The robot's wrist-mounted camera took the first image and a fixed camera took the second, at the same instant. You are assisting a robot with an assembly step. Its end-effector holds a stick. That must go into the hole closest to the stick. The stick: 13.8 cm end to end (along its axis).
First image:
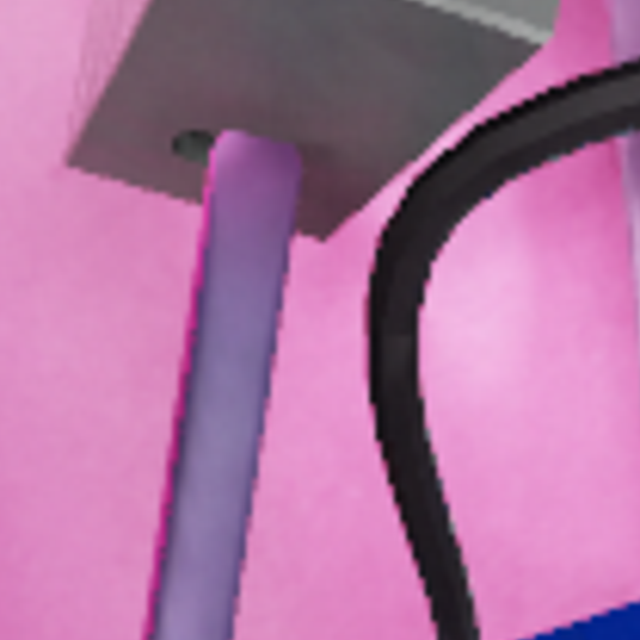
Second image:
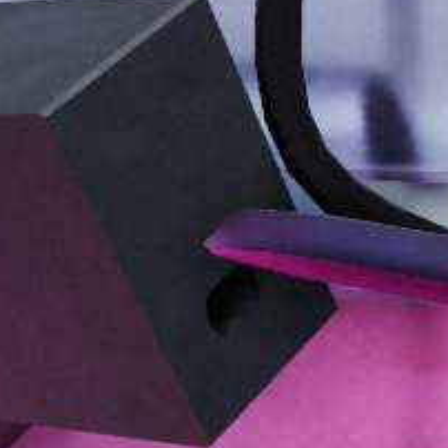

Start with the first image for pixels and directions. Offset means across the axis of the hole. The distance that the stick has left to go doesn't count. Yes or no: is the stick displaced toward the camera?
Yes
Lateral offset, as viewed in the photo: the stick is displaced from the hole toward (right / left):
Right
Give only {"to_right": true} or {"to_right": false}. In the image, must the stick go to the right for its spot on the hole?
{"to_right": false}
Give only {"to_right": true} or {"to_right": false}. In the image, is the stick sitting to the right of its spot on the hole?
{"to_right": true}
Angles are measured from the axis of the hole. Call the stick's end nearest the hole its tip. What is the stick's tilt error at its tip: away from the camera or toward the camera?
The tip is off by 12° toward the camera.
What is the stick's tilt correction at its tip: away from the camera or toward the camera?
The tip needs 12° away from the camera.
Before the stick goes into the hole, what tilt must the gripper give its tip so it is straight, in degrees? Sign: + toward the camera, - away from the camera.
-12°
